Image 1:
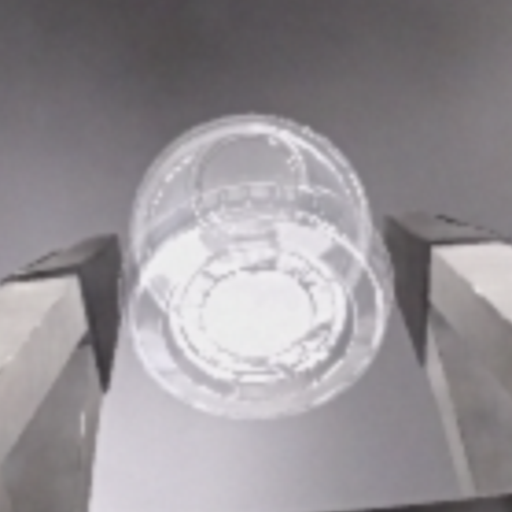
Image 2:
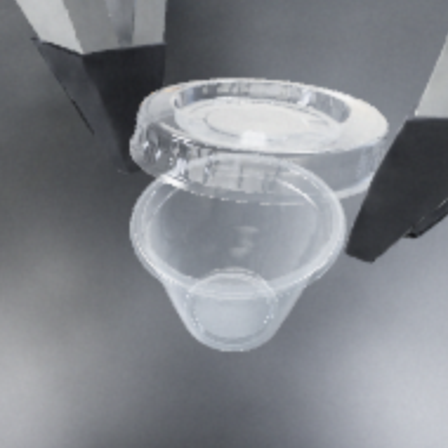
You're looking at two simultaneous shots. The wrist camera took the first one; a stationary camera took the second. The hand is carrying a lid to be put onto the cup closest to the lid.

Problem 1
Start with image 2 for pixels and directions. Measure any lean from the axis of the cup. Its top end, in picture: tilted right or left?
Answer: right
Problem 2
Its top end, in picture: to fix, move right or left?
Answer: left
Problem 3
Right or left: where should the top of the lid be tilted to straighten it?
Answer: left
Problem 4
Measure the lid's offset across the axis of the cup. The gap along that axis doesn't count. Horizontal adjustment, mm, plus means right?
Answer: -3 mm
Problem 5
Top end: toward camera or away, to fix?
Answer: toward
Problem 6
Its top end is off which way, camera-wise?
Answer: Away from the camera.
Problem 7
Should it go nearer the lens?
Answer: Yes
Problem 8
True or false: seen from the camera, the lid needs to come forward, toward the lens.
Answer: True
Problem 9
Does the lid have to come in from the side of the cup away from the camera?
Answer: Yes
